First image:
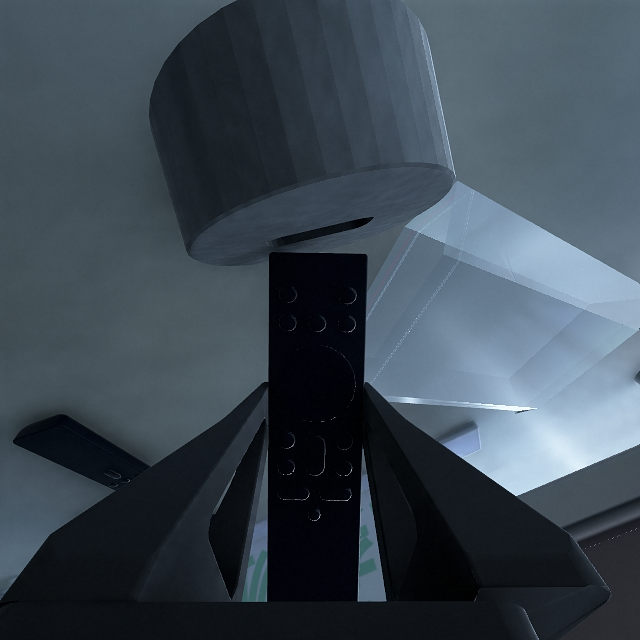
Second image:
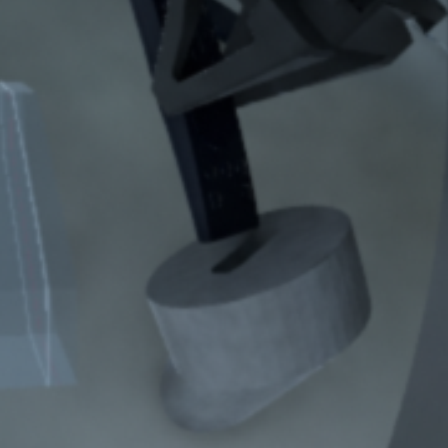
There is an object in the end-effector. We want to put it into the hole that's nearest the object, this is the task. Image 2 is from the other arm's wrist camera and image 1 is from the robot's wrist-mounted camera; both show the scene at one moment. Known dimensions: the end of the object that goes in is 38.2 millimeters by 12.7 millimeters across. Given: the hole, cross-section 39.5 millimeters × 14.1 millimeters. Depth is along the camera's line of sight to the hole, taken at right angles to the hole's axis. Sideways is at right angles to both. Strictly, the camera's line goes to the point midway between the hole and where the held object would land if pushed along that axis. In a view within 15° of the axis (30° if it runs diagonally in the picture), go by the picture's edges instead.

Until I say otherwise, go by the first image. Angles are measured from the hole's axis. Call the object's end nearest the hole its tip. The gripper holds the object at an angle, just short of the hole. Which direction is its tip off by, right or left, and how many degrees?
Right, 15 degrees
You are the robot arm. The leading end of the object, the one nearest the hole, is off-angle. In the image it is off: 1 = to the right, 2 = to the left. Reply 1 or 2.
1
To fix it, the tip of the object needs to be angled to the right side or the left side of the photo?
It needs to be angled to the left side.
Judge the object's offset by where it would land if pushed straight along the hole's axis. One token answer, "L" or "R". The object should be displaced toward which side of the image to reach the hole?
R
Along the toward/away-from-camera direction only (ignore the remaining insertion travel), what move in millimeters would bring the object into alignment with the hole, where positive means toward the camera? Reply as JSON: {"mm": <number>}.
{"mm": 7.4}
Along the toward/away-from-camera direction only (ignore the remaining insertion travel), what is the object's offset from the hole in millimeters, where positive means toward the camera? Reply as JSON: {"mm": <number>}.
{"mm": -7.4}
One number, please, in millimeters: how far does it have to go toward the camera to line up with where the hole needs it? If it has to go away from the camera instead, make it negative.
+7.4 mm
